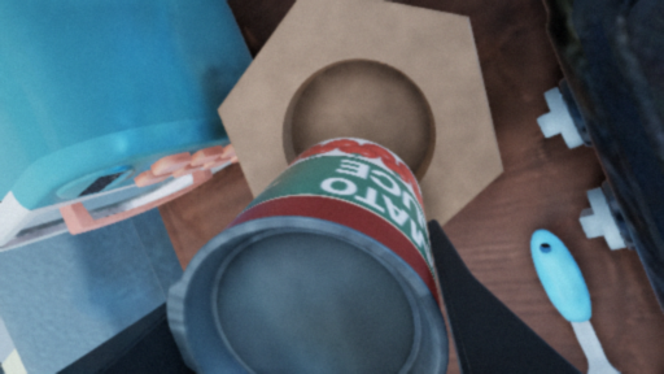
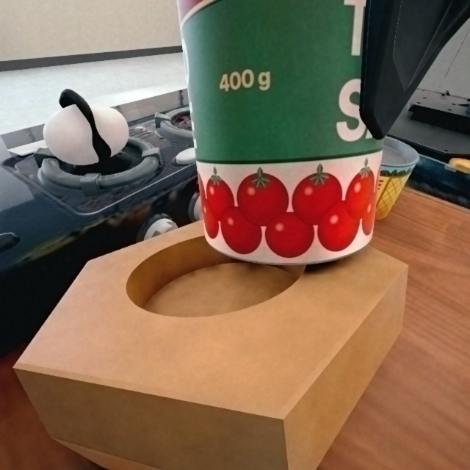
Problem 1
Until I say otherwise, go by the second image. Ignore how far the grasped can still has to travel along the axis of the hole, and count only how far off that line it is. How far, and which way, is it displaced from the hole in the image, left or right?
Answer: 28.1 mm right
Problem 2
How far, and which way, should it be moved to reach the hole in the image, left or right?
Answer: 28.1 mm left
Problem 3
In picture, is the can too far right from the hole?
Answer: Yes
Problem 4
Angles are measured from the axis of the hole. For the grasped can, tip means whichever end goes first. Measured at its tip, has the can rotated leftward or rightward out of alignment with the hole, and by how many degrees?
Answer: Leftward, 4°
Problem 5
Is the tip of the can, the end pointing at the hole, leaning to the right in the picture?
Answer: No
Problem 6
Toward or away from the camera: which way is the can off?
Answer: Away from the camera
